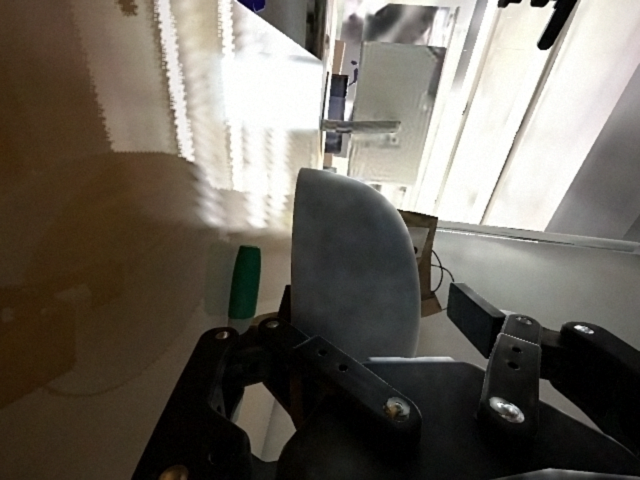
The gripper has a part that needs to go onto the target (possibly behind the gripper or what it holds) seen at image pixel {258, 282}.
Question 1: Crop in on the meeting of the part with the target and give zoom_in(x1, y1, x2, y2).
zoom_in(120, 100, 490, 470)
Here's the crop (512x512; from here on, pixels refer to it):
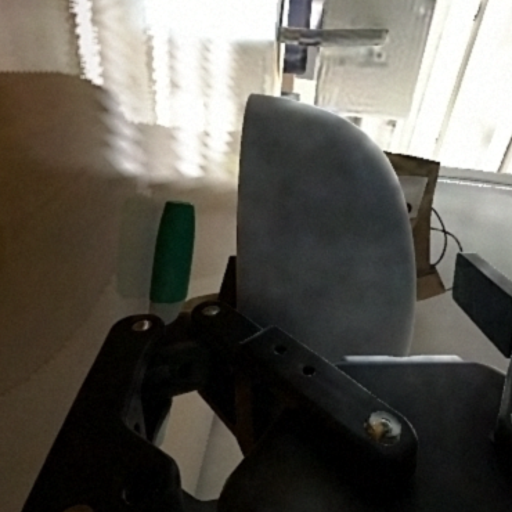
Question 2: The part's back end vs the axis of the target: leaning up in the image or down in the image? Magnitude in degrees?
8° up
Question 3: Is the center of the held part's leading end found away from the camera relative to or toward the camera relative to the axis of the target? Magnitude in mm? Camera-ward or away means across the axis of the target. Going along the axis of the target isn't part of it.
Hard to tell from this view: probably between 5.0 mm toward and 7.0 mm away. I'd look again from closer, or from another side.
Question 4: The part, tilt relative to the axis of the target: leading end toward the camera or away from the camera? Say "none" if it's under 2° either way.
none
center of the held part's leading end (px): (255, 262)
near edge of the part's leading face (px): (234, 259)
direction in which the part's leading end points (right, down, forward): [-1.00, 0.01, 0.01]
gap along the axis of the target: 35.7 mm
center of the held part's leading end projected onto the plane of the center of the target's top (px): (190, 253)
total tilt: 8°
